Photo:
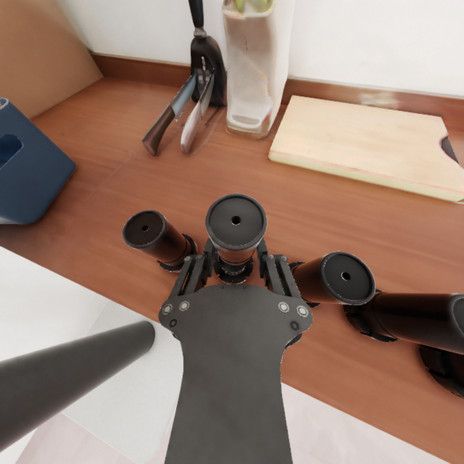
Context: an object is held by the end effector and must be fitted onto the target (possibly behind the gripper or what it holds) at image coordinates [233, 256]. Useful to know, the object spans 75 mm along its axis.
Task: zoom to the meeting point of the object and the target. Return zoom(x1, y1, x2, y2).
zoom(180, 170, 310, 300)
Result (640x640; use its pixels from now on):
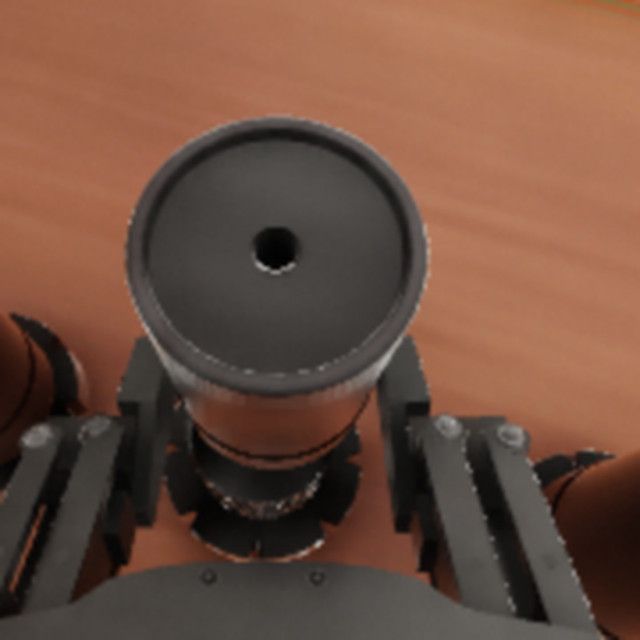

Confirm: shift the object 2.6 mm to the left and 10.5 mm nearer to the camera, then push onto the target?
Not yet. Swing the object's tail end 5 deg further from the camera, pivoting on its leading end. Then make that move, and push it straight on.
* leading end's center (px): (272, 375)
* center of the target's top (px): (262, 426)
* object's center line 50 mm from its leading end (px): (274, 306)
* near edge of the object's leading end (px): (273, 469)
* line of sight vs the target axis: 14 deg
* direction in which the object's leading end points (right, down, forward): [0.02, 0.33, 0.94]

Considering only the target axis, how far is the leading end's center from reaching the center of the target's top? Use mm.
Unclear when looking along the axis: roughly 0 to 15 mm. A look from the side would help.
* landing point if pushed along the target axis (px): (272, 384)
